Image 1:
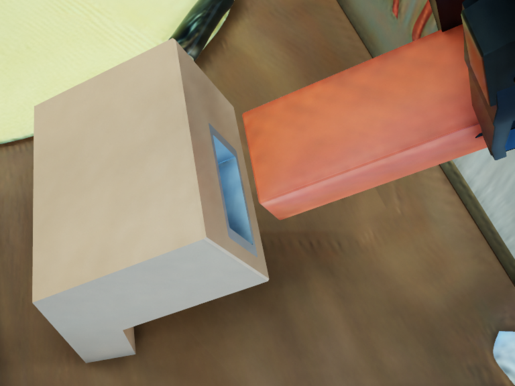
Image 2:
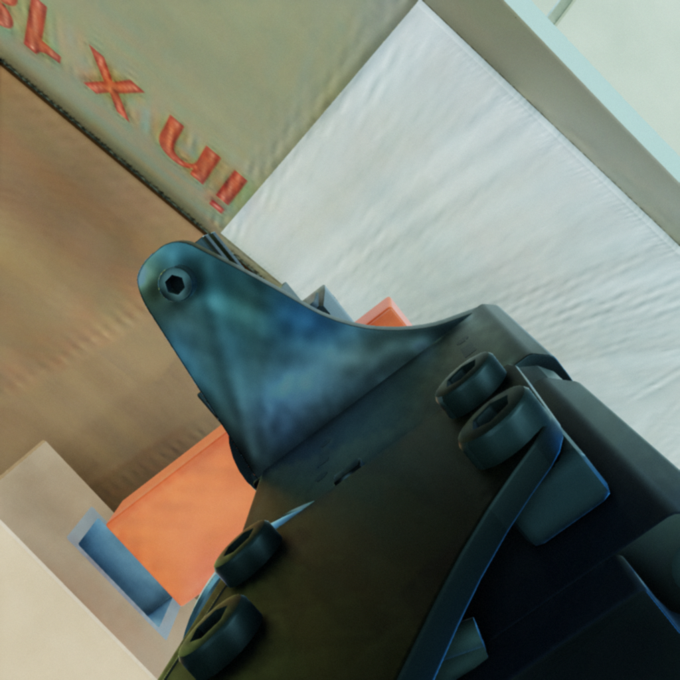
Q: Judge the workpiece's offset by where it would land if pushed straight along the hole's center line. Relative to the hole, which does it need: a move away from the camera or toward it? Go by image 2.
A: away
